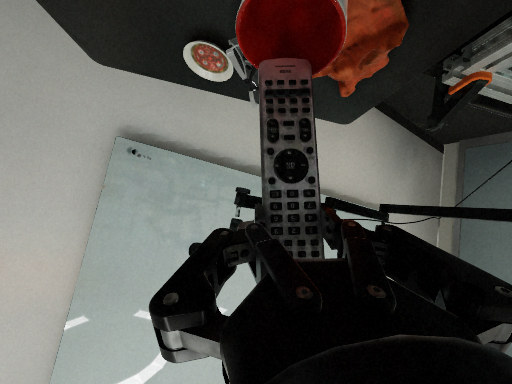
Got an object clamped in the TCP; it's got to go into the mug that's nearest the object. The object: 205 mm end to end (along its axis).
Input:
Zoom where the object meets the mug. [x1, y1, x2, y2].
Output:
[140, 0, 420, 280]
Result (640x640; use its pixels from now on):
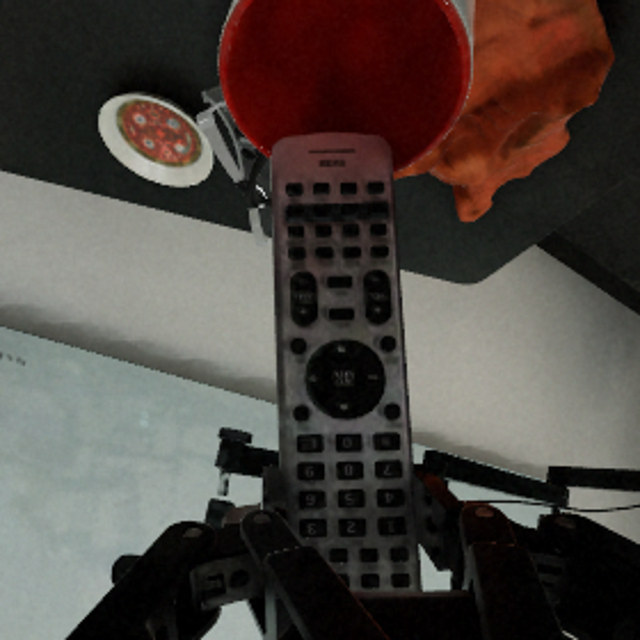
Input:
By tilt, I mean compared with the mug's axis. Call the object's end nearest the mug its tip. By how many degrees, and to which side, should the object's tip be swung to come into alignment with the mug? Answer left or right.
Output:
12 degrees, right
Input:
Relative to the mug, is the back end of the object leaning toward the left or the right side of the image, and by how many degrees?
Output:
Toward the right side, 12 degrees
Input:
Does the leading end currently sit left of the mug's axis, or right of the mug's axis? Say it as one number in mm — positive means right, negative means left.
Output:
-0.9
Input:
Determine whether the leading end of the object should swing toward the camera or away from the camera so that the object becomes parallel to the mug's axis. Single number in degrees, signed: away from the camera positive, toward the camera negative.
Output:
-2
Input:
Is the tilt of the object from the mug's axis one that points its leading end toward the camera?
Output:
No
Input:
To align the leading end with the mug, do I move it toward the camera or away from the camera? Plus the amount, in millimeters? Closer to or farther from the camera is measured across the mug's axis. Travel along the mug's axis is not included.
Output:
Toward, 18.6 mm
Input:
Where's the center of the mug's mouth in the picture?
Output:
(338, 98)
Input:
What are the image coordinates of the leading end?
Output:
(327, 143)
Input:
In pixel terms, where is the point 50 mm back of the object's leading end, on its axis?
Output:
(333, 258)
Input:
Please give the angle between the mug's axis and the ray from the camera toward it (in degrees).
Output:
46°
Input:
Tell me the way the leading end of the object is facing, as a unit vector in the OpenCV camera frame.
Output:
[-0.03, -0.99, 0.13]
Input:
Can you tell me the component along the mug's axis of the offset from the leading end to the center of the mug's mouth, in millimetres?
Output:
2.8 mm
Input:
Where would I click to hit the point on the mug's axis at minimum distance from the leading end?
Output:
(336, 105)
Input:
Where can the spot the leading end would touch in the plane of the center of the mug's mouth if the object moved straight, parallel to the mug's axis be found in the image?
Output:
(328, 137)
